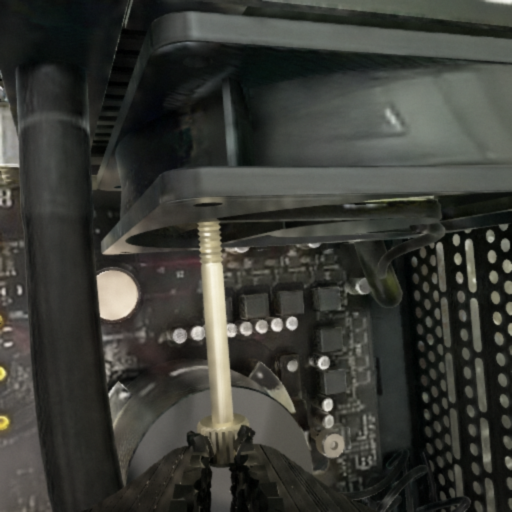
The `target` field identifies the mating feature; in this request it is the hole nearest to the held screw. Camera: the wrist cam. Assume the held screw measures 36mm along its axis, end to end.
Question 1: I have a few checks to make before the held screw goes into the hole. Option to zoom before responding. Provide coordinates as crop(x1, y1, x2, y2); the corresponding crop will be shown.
crop(50, 150, 340, 440)
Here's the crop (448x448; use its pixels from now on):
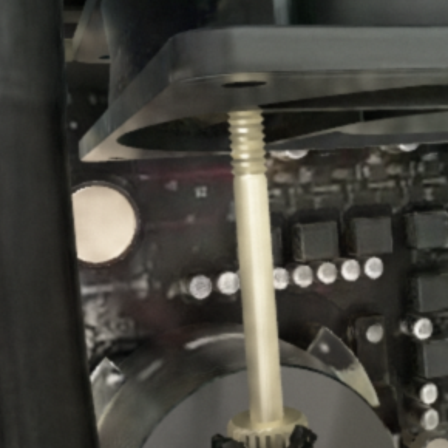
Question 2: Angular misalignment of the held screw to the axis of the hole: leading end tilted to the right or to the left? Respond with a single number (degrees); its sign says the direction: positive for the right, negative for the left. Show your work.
Leading end at (244, 106)
30 mm back along its center line: (266, 417)
If it were straight, that would be at (268, 422)
The difference has a component of 0.8 px to the left
At about 10.51 px/mm, that's 0.8 / 10.51 = 0.1 mm
Its back end leans asin(0.1 / 30) = 0° that way
=> 0
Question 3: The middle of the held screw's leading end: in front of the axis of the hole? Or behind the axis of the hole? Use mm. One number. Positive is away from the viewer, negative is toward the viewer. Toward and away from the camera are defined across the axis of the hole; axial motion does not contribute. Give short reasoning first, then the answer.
Leading end at (244, 106), hole at (243, 84)
Gap along the axis ≈ 1.9 mm
Pushed straight in, it lands at (243, 86)
Its miss has a component of 2.1 px away from the viewer
Scale that way ≈ 1.23 px/mm
Offset = 2.1 / 1.23 = 1.7 mm
=> 1.7
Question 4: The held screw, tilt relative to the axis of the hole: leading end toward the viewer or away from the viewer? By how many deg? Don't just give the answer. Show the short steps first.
If it were straight, the held screw would be seen about 85° from end-on
It's seen about 88° from end-on
Its back end leans 88 - 85 = 3° away from the viewer, so its leading end points toward the viewer
=> toward, 3 degrees
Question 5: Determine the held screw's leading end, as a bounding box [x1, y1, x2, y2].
[226, 105, 262, 107]
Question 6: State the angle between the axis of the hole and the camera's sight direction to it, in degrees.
83 degrees
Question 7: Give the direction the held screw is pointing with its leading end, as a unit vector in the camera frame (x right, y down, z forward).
[-0.07, -1.00, -0.04]
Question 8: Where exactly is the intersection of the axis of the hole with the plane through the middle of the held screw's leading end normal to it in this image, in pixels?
(245, 104)
